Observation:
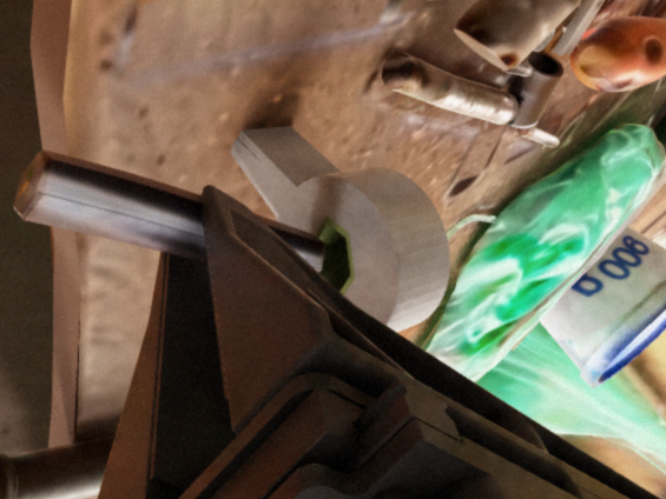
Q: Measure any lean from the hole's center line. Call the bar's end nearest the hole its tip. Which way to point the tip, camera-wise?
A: Toward the camera.
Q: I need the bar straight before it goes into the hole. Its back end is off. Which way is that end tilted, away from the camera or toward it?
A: Toward the camera.
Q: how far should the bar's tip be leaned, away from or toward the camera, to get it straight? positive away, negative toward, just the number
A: -10°
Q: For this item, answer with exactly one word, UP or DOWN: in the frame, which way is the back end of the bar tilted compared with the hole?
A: UP
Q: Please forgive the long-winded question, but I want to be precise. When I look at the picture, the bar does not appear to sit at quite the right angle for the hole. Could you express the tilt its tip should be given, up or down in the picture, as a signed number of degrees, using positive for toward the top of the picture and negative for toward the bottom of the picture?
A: +19°
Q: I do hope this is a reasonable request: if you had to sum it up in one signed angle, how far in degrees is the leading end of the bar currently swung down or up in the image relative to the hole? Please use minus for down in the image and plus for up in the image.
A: -19°
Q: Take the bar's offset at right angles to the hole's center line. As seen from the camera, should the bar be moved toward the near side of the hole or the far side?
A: near
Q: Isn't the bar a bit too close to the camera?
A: No
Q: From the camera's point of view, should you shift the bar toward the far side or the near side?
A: The near side
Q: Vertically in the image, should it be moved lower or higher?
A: Lower
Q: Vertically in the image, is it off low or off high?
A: High
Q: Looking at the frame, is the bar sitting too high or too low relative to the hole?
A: Too high
